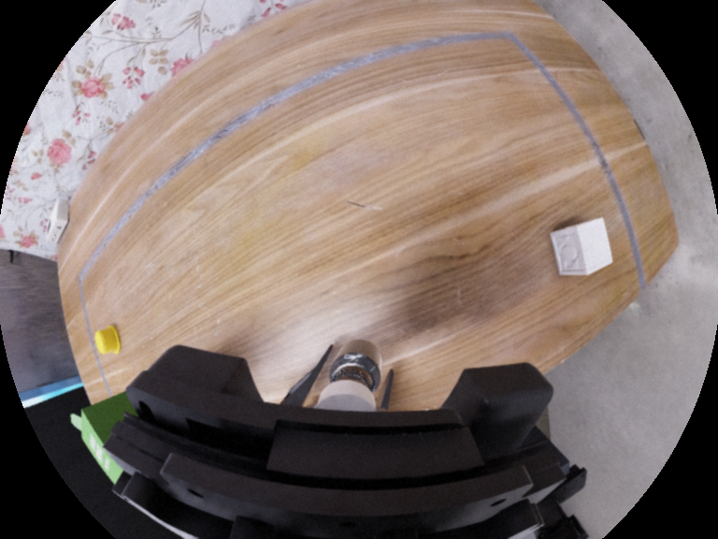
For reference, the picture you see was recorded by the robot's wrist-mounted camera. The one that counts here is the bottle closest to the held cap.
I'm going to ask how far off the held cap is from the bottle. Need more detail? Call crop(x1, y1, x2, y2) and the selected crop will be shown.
crop(300, 320, 420, 440)
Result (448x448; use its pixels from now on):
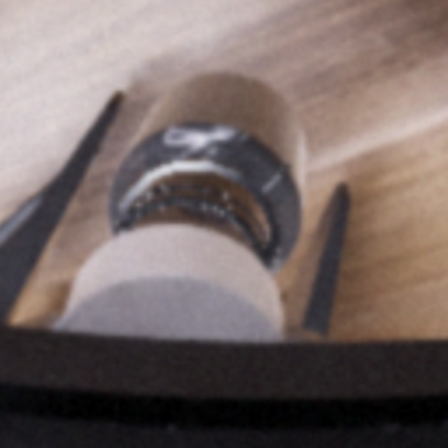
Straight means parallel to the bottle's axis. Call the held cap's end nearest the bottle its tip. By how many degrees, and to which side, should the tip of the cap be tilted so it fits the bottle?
5.4° to the right
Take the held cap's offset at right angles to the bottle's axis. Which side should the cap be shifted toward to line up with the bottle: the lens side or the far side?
the far side
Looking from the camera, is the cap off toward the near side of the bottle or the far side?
Near side
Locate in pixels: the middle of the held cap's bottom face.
(175, 315)
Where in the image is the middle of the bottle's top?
(186, 269)
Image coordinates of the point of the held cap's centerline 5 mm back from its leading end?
(173, 330)
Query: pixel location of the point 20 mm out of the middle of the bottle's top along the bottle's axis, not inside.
(172, 315)
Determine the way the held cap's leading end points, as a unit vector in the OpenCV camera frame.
[0.01, 0.00, 1.00]
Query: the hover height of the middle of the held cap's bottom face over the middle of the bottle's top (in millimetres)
30 mm
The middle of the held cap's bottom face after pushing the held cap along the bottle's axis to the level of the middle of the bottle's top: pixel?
(196, 245)
